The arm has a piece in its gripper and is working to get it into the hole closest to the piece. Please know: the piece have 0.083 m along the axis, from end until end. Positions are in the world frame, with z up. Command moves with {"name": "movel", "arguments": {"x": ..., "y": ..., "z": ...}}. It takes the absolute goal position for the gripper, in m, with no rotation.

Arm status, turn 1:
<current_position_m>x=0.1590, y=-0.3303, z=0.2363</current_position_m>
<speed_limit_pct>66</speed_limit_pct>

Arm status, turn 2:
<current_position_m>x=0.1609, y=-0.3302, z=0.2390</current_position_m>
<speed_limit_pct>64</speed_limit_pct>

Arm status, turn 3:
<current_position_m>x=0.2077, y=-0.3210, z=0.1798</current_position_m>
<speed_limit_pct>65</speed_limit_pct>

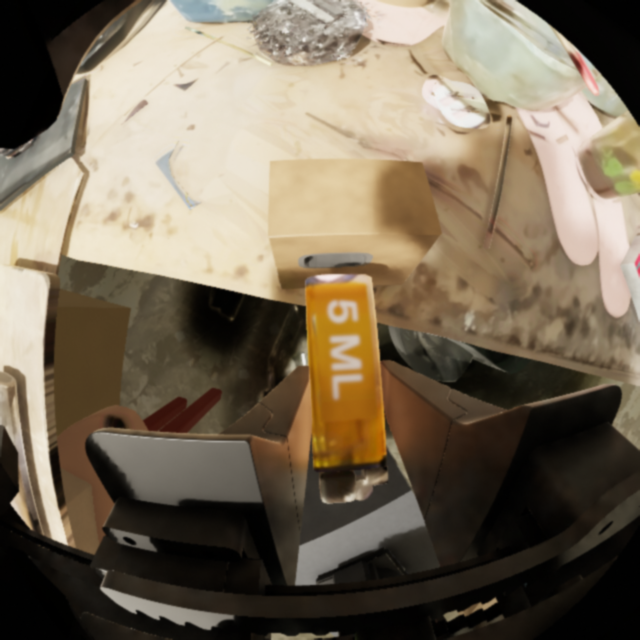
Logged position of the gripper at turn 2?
x=0.1609, y=-0.3302, z=0.2390
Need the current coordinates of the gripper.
x=0.2077, y=-0.3210, z=0.1798
